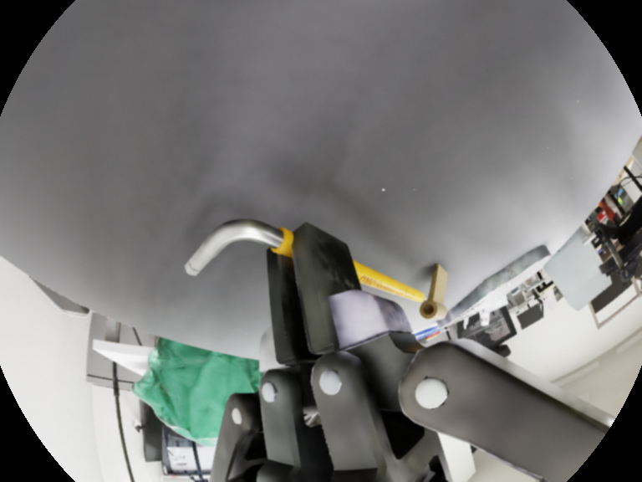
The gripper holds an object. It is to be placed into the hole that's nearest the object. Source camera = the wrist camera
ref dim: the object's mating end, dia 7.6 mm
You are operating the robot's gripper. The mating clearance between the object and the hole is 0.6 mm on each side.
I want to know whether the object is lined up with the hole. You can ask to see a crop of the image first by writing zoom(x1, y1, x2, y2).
zoom(380, 270, 480, 370)
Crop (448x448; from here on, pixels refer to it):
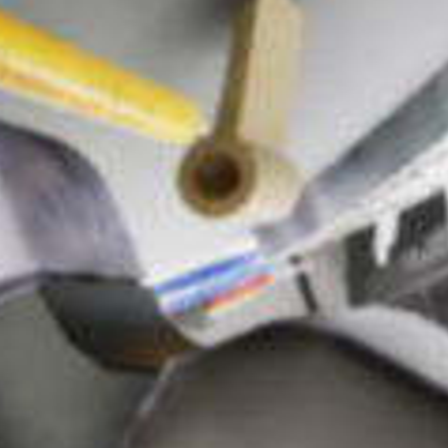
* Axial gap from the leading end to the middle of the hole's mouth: 8.3 mm

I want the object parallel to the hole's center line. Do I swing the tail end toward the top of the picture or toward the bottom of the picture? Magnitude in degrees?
0 deg

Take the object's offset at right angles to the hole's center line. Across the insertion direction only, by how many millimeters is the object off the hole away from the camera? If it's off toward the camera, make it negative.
+3.2 mm

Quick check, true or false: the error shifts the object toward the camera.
False

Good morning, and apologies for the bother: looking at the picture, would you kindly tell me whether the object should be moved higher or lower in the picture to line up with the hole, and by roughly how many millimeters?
Lower, by 7.2 mm

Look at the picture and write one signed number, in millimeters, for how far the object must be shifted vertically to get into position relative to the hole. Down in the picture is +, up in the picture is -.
+7.2 mm
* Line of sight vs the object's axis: 18 deg
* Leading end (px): (199, 127)
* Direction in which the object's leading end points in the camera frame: [0.65, 0.31, 0.69]
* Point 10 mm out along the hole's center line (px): (200, 172)
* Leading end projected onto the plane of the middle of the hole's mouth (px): (212, 132)
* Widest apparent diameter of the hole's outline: 50 px
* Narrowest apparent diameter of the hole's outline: 46 px
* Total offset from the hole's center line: 7.9 mm
